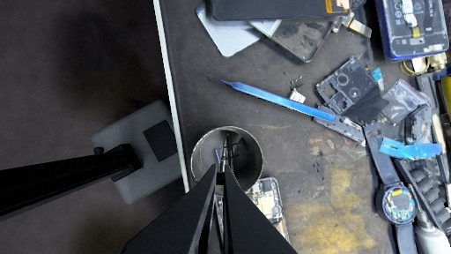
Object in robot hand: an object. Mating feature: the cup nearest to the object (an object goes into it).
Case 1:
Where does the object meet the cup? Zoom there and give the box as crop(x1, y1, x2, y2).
crop(130, 54, 330, 254)
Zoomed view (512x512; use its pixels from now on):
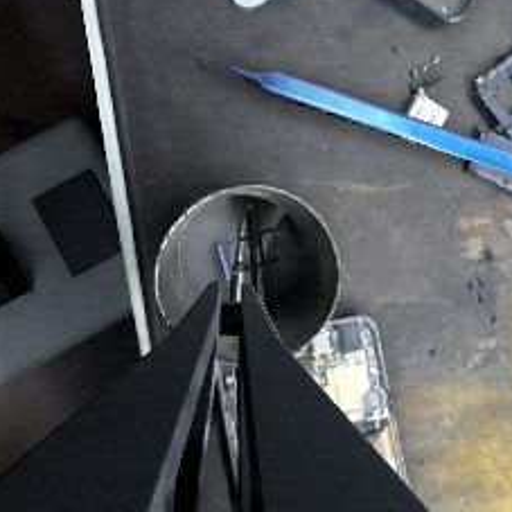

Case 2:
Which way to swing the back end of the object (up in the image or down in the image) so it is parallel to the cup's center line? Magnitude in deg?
Hard to tell from this view: probably between 16° up and 18° down. A closer look or another angle would help.

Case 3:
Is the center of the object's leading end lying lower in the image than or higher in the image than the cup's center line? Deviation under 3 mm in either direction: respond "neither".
Lower

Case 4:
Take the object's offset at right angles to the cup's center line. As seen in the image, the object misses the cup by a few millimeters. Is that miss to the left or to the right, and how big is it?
To the left, 6 mm

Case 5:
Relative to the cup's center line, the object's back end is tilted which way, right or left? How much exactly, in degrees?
Can't tell exactly from this view: probably between 18° left and 16° right. A closer look or another angle would help.

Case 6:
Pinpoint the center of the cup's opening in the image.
(248, 275)

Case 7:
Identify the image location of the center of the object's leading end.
(230, 316)

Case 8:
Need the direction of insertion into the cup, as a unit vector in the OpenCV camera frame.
[-0.05, 0.04, 1.00]

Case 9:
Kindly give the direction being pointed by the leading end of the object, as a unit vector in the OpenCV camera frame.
[-0.05, 0.12, 0.99]

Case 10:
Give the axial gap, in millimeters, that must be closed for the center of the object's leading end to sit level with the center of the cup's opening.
Can't tell exactly when looking along the axis: roughly 0 to 3 mm. A side view would settle it.

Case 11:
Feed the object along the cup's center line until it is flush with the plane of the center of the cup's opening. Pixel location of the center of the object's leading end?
(229, 314)
